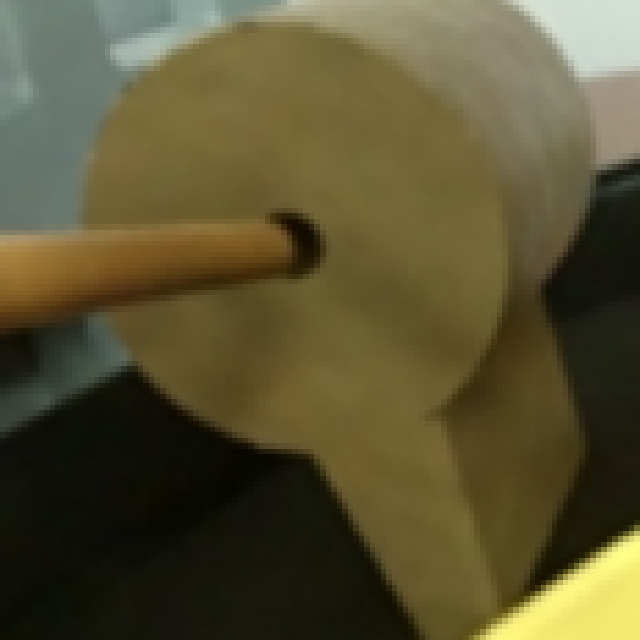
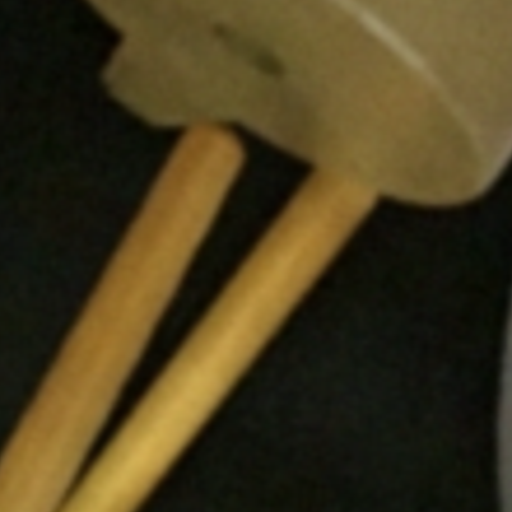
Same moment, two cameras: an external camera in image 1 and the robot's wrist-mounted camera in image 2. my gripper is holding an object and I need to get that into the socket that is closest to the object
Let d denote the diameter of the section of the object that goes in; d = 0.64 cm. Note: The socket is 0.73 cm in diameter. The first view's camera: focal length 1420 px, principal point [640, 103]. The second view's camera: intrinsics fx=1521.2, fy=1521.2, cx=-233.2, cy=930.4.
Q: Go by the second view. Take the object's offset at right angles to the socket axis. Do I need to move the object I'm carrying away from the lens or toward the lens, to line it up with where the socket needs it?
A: I need to move it away from the lens.

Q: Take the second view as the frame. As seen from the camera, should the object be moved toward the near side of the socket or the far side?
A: far

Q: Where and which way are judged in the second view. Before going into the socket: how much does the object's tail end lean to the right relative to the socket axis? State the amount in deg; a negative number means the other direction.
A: 4

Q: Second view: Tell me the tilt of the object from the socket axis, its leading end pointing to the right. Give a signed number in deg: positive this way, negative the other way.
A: -4

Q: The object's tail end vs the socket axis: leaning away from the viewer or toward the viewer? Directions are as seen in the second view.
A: toward

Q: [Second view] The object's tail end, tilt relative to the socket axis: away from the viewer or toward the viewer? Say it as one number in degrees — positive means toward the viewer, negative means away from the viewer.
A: 14
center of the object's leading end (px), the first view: [271, 250]
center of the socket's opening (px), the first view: [289, 245]
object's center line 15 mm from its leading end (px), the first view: [188, 260]
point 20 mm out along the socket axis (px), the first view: [197, 313]
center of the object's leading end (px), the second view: [219, 136]
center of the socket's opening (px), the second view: [249, 50]
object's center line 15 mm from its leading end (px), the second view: [131, 295]
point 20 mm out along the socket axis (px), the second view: [108, 268]
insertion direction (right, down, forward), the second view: [0.52, -0.78, -0.33]
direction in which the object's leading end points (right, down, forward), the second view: [0.48, -0.87, -0.10]
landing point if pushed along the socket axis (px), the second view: [268, 60]
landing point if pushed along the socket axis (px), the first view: [298, 230]

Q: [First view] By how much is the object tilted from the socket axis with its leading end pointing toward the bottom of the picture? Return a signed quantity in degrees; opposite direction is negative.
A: 14

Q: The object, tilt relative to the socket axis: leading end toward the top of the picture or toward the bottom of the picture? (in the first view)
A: down

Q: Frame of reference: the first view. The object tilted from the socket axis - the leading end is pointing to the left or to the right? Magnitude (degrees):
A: 4 deg right

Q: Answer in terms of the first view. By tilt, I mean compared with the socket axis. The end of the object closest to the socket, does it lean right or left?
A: It leans right.
